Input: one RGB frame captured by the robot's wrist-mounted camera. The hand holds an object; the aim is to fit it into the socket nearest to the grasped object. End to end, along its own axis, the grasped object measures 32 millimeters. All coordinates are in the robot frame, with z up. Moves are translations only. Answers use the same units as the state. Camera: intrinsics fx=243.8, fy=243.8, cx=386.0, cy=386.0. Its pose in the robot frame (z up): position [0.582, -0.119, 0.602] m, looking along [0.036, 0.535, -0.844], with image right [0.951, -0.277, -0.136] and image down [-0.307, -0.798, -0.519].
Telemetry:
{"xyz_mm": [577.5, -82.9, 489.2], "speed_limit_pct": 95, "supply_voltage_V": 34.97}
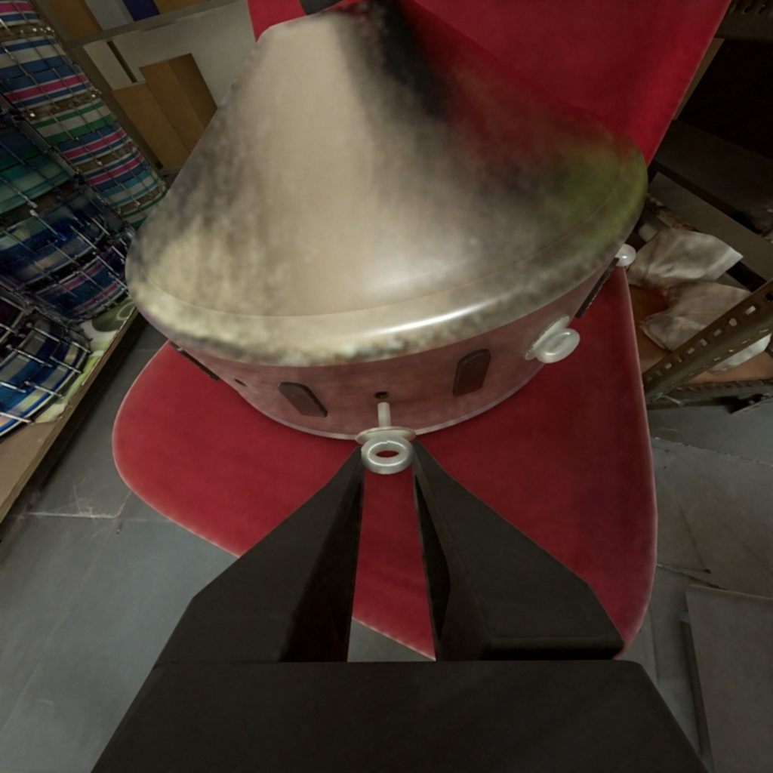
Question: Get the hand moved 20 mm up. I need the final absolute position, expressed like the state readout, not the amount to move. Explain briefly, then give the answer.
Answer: Now at [577.5, -82.9, 489.2]
Move by [0.0, 0.0, 20.0]
x: 577.5 + 0.0 = 577.5
y: -82.9 + 0.0 = -82.9
z: 489.2 + 20.0 = 509.2
So: [577.5, -82.9, 509.2]

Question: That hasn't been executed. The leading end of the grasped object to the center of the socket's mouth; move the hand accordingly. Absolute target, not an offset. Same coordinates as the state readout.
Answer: [578.1, -77.9, 489.6]
